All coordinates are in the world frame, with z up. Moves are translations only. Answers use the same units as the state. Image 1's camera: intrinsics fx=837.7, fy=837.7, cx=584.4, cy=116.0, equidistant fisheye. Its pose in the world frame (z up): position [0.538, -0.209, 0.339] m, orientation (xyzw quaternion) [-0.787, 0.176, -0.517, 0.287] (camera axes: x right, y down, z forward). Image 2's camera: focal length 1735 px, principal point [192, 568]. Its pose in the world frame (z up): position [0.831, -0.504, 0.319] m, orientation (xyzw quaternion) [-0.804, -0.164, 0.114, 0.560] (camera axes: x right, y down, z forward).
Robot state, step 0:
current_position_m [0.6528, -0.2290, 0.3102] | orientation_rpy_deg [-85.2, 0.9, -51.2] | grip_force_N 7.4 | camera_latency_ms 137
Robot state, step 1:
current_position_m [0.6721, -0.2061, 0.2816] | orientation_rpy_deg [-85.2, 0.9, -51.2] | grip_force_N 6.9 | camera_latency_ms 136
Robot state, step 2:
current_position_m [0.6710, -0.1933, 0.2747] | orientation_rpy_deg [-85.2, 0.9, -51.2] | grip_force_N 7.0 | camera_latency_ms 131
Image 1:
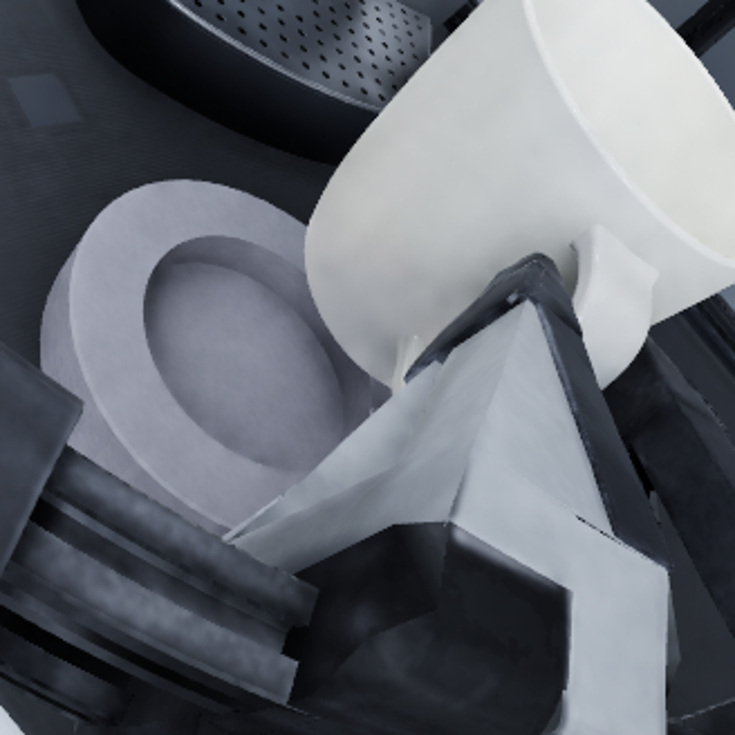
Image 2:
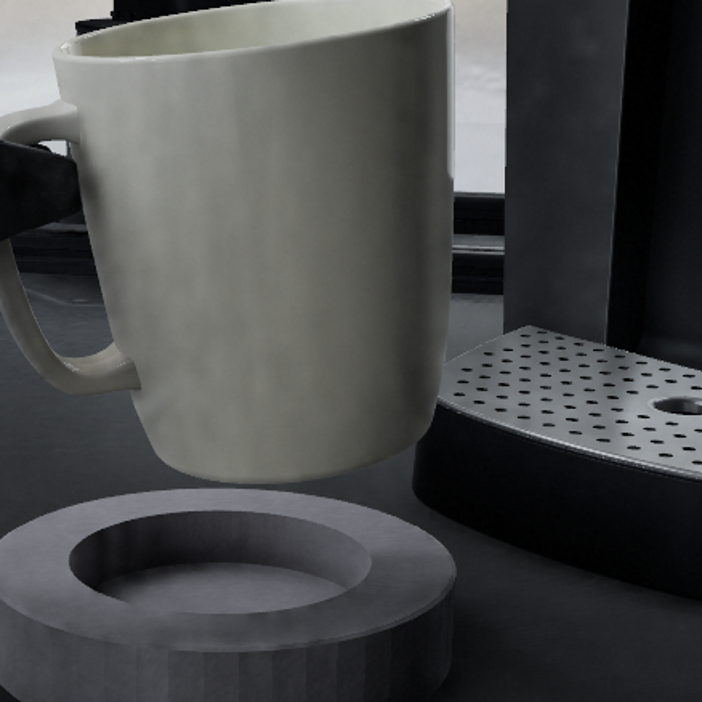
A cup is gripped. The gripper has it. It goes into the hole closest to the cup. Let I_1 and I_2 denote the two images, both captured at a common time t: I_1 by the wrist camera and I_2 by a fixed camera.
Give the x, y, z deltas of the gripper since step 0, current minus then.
[0.0182, 0.0357, -0.0355]
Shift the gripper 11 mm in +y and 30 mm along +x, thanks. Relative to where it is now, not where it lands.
[0.0300, 0.0110, 0.0000]
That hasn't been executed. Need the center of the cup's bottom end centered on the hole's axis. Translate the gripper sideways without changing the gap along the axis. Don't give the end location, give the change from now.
[-0.0199, 0.0074, 0.0000]
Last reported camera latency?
131 ms
